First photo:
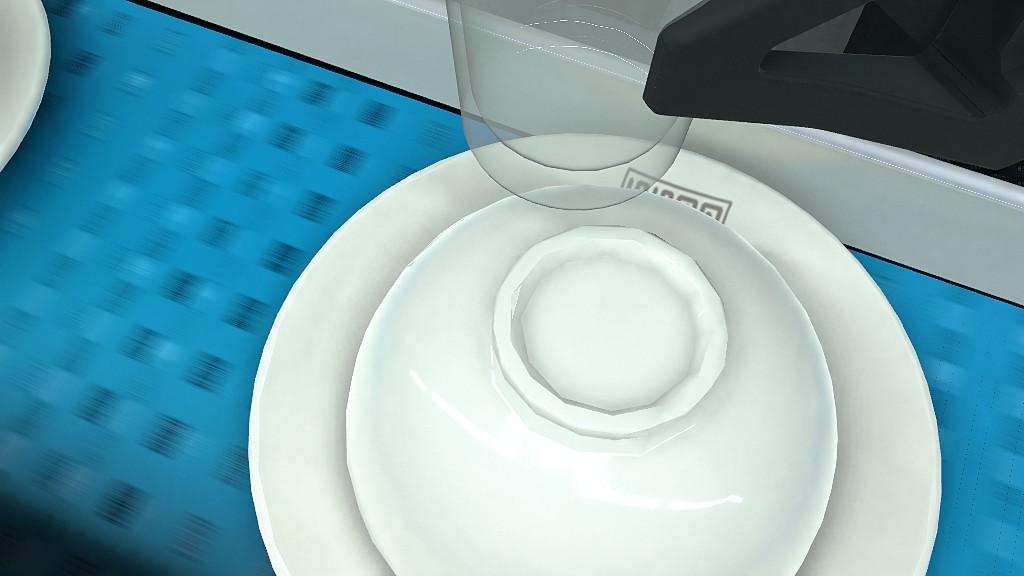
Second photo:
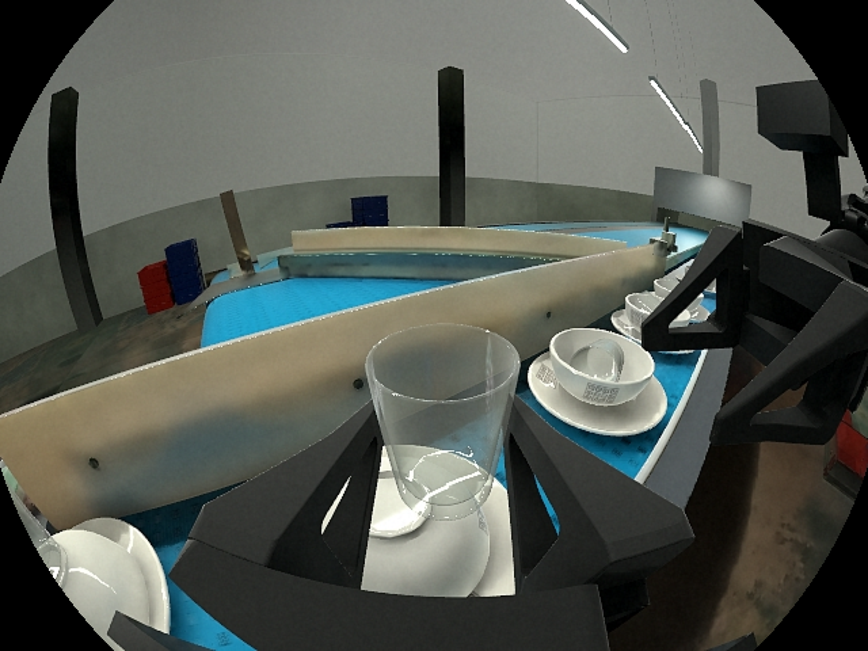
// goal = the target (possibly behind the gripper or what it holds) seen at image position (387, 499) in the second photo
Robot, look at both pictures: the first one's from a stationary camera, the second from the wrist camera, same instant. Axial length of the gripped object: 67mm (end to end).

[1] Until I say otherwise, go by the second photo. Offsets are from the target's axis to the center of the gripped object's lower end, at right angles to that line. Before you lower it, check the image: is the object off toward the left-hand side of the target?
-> No

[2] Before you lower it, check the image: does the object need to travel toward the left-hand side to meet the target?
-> Yes

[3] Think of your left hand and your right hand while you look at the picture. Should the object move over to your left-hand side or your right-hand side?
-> It should move over to the left-hand side.

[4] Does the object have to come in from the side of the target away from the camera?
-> No

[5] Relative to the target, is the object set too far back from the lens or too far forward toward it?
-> Too far forward toward the lens, 11 mm.

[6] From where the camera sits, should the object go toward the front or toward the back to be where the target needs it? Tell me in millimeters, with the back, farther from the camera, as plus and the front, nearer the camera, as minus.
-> +11 mm
